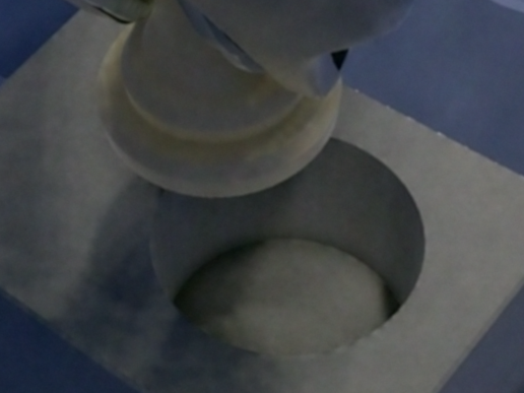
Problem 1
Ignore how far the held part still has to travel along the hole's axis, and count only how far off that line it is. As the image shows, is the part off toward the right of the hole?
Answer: No
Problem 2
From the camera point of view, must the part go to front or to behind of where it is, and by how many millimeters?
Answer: To front, 7.2 mm
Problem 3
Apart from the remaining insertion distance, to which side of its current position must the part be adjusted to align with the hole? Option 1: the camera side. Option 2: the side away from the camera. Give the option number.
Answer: 1
